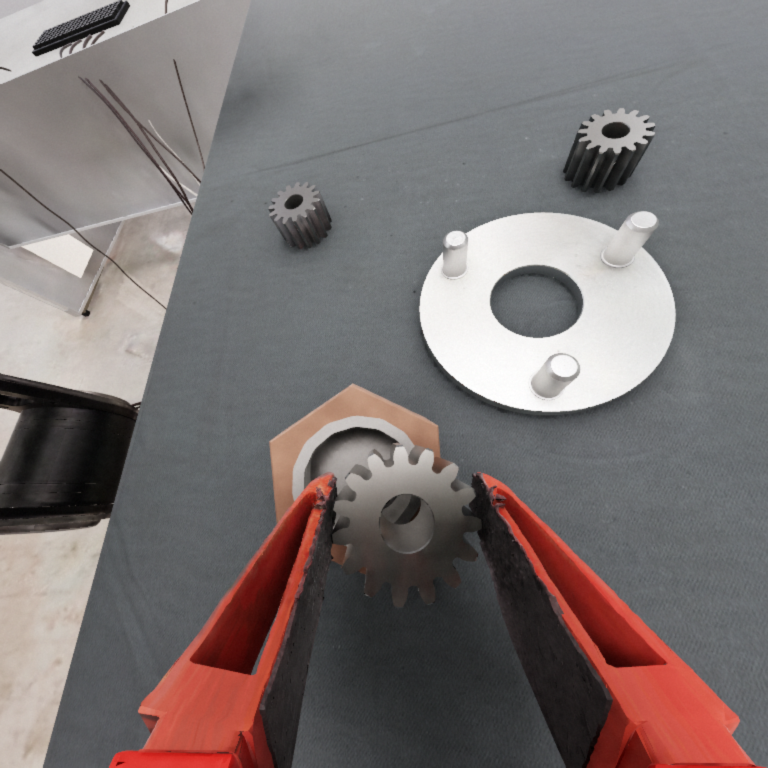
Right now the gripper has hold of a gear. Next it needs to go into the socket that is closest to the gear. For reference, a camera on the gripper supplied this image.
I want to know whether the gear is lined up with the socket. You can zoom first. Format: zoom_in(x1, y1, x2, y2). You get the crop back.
zoom_in(250, 370, 590, 710)
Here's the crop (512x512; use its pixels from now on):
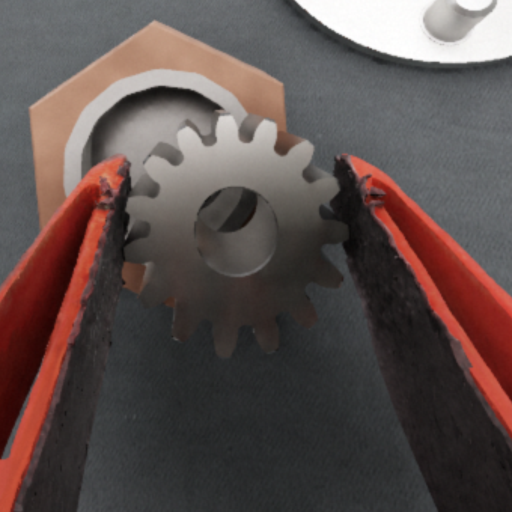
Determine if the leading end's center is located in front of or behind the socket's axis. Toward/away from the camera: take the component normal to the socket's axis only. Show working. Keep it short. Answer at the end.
Leading end at x=226, y=199, socket at x=165, y=168
Gap along the axis ≈ 8.9 mm
Pushed straight in, it lands at x=221, y=184
Its miss has a component of 27.2 px away from the viewer
Scale that way ≈ 3.78 px/mm
Offset = 27.2 / 3.78 = 7.2 mm
So: Behind
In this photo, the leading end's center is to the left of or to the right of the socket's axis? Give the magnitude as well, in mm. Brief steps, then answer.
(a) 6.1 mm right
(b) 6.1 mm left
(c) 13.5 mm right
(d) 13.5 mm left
Leading end at x=226, y=199, socket at x=165, y=168
Gap along the axis ≈ 8.9 mm
Pushed straight in, it lands at x=221, y=184
Its miss has a component of 52.1 px to the right
Scale that way ≈ 3.86 px/mm
Offset = 52.1 / 3.86 = 13.5 mm
So: c
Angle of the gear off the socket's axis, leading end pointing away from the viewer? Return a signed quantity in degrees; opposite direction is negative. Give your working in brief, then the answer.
Leading end at x=226, y=199
20 mm back along its center line: x=233, y=222
If it were straight, that would be at x=240, y=243
The difference has a component of 21.3 px toward the viewer
At about 4.98 px/mm, that's 21.3 / 4.98 = 4.3 mm
Its back end leans asin(4.3 / 20) = 12° that way, so its leading end points away from the viewer
So: 12
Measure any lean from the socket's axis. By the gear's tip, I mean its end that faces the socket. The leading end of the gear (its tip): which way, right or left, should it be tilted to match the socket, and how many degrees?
Left, 2°
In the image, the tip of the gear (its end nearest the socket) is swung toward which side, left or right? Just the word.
right
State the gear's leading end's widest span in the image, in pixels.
184
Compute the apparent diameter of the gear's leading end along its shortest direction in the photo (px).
174
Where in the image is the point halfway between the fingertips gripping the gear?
x=229, y=192
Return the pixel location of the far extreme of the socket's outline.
x=180, y=248
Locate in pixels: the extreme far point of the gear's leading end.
x=243, y=293
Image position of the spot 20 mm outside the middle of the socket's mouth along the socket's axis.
x=165, y=202
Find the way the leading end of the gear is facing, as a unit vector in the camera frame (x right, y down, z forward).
[-0.02, 0.18, 0.98]
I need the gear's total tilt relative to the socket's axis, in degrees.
12
